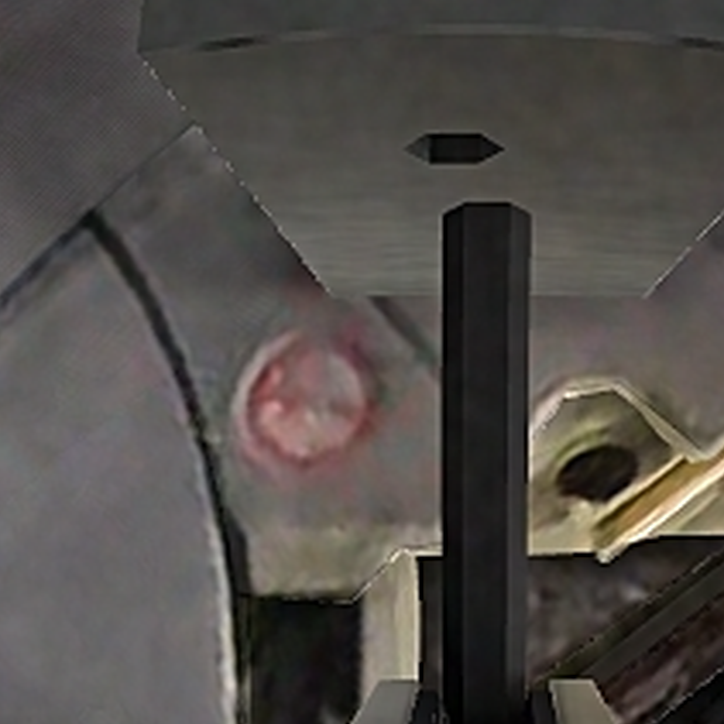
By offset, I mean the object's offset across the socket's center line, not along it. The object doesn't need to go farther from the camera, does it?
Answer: Yes, it does.
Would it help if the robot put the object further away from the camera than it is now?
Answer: Yes
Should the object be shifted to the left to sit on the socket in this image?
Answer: Yes
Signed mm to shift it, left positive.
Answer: 3.3 mm
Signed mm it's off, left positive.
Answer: -3.3 mm
